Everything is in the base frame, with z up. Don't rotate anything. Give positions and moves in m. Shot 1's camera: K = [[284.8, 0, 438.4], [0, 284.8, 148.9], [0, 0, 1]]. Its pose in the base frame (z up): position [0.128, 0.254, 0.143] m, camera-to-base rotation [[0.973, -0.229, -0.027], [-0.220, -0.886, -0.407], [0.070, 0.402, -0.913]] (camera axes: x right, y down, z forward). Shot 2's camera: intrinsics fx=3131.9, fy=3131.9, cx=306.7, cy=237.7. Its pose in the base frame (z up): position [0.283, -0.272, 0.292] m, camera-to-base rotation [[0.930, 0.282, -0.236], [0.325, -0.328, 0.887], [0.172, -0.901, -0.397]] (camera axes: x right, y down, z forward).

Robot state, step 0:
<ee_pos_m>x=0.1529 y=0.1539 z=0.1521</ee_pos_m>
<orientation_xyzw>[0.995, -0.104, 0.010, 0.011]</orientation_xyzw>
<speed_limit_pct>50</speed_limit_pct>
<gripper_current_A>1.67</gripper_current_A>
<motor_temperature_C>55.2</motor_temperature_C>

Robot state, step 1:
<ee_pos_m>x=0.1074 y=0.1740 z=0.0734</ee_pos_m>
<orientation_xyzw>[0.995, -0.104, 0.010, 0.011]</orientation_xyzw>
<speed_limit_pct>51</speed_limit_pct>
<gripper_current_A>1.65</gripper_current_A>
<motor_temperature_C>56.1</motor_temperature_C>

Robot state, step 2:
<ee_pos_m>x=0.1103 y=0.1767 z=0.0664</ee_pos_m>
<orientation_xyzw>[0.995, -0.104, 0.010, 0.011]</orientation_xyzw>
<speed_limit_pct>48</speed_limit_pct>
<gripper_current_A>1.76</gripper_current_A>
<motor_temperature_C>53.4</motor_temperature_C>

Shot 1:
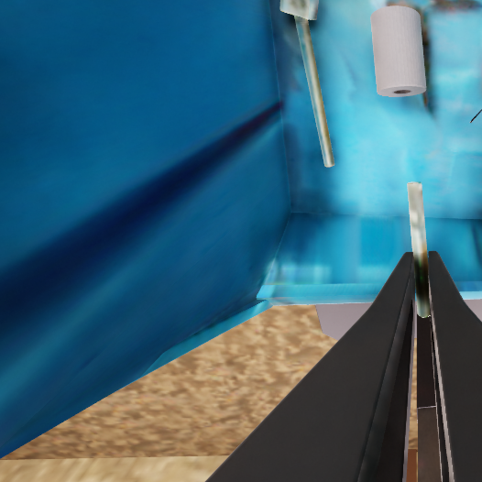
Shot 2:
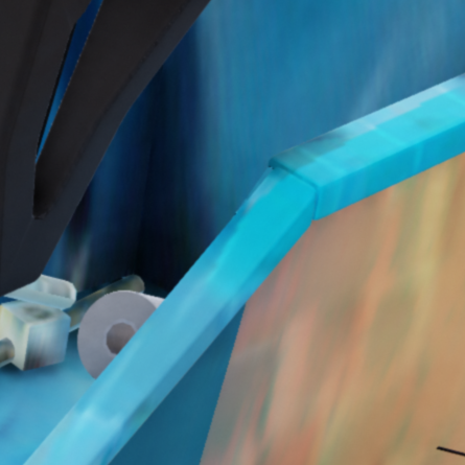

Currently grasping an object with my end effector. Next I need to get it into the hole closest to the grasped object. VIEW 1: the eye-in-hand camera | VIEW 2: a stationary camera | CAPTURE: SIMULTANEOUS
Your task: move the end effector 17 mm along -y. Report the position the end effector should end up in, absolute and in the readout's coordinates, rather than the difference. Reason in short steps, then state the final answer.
Now at x=0.1103 y=0.1767 z=0.0664
Move by x=0.0000 y=-0.0170 z=0.0000
x: 0.1103 + 0.0000 = 0.1103
y: 0.1767 - 0.0170 = 0.1597
z: 0.0664 + 0.0000 = 0.0664
So: x=0.1103 y=0.1597 z=0.0664
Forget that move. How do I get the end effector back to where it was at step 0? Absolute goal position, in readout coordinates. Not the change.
x=0.1529 y=0.1539 z=0.1521
